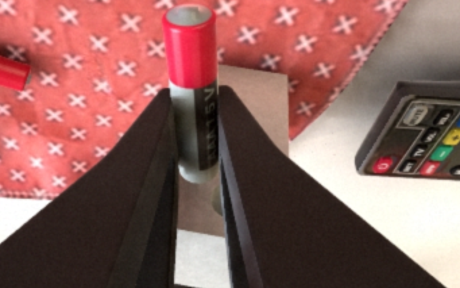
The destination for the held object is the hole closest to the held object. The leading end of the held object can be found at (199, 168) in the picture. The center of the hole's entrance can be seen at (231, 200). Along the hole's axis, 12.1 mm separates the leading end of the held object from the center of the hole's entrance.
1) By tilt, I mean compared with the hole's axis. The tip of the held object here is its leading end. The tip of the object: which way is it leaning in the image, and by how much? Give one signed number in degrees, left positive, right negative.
-8°
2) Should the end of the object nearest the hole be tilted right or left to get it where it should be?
left
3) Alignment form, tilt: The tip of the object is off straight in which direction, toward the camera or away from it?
The tip is off straight by 3° toward the camera.
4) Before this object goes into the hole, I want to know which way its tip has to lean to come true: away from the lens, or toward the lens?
Away from the lens
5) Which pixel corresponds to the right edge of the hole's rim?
(251, 204)
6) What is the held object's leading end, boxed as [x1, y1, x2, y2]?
[179, 153, 220, 185]
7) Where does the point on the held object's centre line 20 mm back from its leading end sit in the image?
(195, 108)
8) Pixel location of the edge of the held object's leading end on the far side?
(203, 153)
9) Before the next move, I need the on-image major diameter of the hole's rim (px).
42
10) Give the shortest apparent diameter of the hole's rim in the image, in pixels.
36
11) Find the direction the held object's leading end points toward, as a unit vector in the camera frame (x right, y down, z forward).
[0.05, 0.78, 0.63]
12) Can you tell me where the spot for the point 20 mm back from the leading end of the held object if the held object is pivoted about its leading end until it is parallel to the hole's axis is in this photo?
(207, 114)
